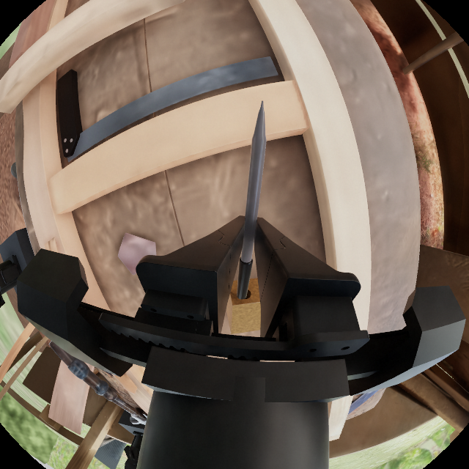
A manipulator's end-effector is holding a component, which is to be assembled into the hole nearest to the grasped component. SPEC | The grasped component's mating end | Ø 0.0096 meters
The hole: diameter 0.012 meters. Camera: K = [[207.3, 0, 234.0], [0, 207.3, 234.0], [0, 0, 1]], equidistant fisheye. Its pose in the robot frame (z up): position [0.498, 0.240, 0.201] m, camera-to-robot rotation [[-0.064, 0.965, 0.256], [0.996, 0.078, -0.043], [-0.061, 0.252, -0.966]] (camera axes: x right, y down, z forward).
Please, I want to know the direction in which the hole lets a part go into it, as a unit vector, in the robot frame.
[0.94, 0.00, -0.33]
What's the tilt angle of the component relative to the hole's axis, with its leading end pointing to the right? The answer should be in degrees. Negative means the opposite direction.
-1
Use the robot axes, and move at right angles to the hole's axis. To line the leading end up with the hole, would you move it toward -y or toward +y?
+y
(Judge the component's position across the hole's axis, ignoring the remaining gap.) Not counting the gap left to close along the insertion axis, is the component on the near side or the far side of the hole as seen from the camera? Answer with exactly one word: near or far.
near
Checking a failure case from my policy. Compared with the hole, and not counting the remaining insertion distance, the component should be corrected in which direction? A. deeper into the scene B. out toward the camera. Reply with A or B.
A
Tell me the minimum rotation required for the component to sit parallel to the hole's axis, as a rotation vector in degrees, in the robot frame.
[0, -2, 1]
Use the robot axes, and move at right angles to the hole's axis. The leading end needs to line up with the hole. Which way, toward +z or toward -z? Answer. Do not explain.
-z
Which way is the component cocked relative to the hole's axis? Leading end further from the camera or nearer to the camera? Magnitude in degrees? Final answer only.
2° further
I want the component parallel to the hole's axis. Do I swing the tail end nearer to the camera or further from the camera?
Further
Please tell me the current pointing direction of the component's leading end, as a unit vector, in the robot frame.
[0.93, -0.02, -0.36]
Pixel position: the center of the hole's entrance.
(244, 293)
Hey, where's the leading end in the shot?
(241, 296)
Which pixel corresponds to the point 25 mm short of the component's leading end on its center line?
(244, 276)
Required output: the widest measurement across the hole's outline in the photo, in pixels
14
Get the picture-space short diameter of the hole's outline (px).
10
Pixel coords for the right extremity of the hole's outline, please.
(251, 294)
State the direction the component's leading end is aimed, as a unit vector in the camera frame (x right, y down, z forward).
[-0.05, 0.81, 0.58]
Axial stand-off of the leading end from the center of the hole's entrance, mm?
4.4 mm
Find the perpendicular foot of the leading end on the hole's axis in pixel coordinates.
(244, 290)
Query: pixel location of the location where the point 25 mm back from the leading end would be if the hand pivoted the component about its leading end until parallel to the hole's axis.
(243, 276)
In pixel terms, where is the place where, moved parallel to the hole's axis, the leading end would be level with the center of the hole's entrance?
(241, 299)
